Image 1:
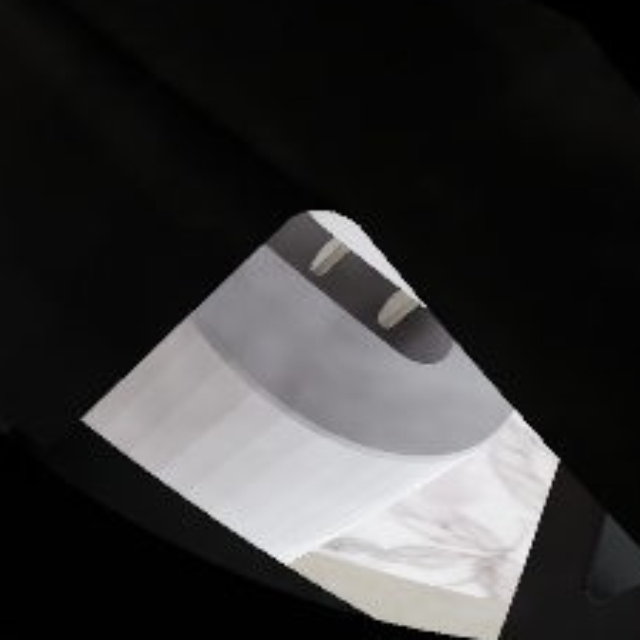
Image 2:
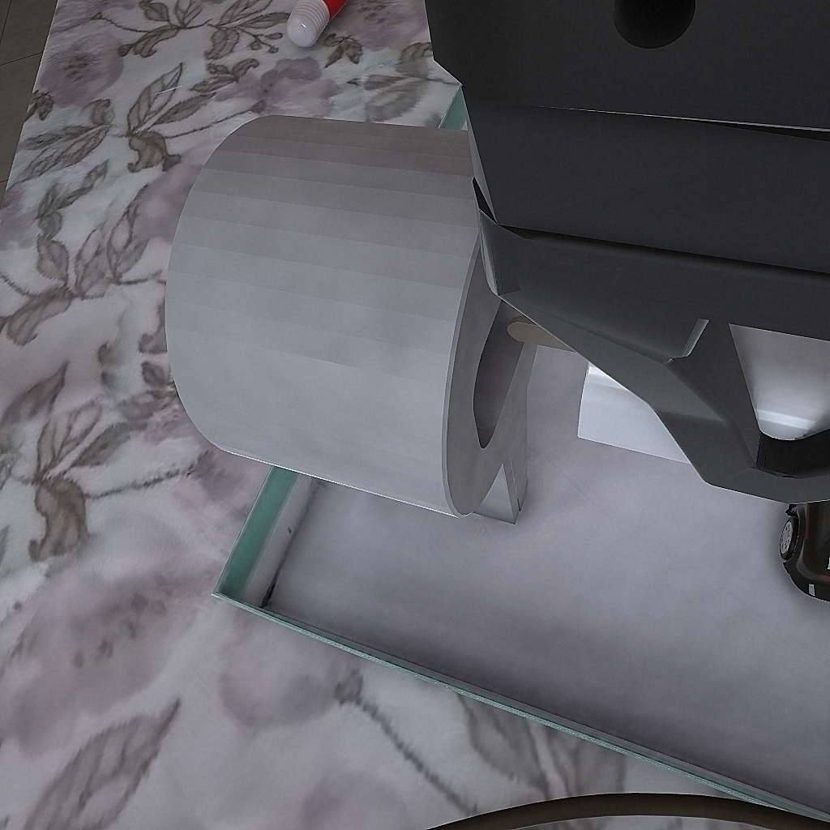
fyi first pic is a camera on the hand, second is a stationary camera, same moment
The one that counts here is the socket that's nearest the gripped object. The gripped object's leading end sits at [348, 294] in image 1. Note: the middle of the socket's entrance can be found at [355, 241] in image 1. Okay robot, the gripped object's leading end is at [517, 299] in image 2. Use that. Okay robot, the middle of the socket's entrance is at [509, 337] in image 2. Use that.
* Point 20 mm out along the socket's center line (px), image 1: [433, 166]
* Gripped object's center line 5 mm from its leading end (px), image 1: [369, 276]
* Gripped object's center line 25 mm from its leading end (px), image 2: [655, 324]
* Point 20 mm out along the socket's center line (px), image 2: [605, 355]
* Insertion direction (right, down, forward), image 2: [-0.92, -0.22, 0.31]
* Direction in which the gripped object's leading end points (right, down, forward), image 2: [-0.93, -0.23, 0.30]
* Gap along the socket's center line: 3 mm
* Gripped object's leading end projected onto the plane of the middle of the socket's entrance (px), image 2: [502, 296]
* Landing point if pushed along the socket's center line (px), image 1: [337, 304]

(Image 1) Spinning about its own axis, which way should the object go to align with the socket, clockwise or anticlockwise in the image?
It should go clockwise.

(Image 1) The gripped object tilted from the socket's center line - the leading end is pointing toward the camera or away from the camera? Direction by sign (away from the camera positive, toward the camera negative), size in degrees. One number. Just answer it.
-1

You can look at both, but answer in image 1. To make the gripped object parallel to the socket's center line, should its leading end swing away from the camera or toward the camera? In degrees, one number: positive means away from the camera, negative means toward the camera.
1

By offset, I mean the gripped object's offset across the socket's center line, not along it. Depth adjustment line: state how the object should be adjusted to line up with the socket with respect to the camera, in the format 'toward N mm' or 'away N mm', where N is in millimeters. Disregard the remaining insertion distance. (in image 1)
away 15 mm

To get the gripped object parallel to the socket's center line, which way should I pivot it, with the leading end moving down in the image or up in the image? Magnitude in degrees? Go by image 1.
0 degrees

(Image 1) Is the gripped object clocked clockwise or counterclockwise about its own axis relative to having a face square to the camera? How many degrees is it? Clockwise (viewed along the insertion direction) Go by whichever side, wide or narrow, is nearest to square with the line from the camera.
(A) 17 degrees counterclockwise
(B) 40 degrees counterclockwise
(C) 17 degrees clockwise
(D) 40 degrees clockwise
A
